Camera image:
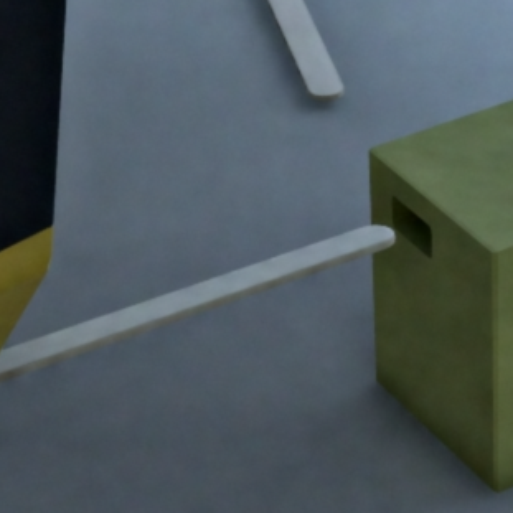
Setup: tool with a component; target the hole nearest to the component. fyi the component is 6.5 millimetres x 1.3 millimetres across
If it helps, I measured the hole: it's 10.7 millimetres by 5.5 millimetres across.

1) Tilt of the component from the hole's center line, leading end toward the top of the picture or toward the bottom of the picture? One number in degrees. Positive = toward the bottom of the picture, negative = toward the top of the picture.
+0.3
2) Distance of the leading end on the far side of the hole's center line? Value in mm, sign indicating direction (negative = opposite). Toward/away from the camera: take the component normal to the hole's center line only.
-8
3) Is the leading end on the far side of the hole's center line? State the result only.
No
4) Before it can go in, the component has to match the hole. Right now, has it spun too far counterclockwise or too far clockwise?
counterclockwise
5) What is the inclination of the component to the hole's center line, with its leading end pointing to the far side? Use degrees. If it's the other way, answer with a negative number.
-0.1
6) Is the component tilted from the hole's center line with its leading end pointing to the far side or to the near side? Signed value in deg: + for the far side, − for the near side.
-0.1
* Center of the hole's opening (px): (411, 226)
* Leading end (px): (391, 232)
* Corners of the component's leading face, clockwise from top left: (380, 221), (400, 234), (401, 242), (381, 230)
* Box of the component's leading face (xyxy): [380, 221, 401, 242]
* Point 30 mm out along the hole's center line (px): (227, 291)
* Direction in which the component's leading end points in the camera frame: [0.87, -0.28, 0.41]
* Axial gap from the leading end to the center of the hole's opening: 7 mm
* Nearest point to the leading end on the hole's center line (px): (369, 241)
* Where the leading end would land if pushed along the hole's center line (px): (434, 216)
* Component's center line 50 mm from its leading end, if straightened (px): (68, 345)
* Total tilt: 0.4°
